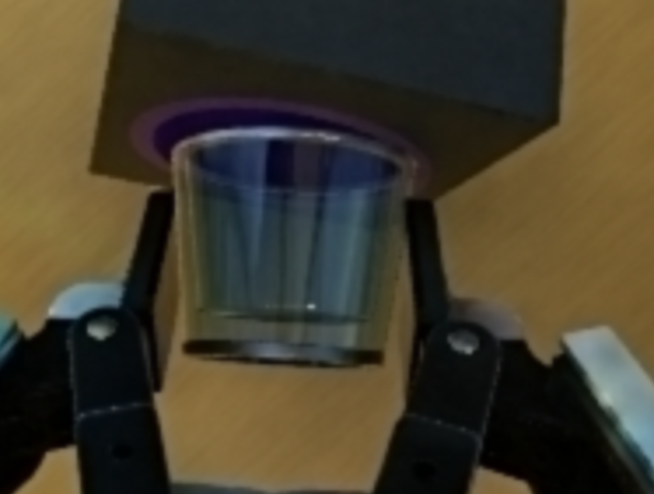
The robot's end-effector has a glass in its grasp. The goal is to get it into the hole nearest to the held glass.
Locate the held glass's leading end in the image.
(293, 160)

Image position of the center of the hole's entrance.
(279, 160)

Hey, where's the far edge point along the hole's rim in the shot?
(274, 198)

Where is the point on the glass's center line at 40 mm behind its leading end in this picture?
(282, 361)

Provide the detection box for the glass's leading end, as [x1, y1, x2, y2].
[172, 126, 416, 187]

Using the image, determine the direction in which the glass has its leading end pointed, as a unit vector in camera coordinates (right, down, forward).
[0.06, -0.98, 0.20]

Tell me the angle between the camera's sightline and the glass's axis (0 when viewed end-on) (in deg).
76 degrees

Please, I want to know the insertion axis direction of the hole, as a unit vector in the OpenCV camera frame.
[0.14, -0.95, 0.29]

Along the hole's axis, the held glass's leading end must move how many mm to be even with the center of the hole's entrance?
3.0 mm

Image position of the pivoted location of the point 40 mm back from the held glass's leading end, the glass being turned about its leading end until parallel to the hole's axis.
(266, 358)

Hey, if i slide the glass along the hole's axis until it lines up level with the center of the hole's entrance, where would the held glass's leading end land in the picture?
(295, 146)

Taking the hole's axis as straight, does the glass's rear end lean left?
no

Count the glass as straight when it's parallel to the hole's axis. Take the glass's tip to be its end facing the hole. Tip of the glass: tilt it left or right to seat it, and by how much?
Right by 5°

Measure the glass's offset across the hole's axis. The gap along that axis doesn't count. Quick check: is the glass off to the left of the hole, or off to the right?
It's off to the right.

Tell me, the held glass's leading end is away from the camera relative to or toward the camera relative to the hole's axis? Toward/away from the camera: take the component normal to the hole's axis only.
toward

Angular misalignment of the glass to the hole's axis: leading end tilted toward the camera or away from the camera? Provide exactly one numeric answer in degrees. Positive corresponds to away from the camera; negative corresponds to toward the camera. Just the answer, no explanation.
-5

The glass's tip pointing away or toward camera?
toward
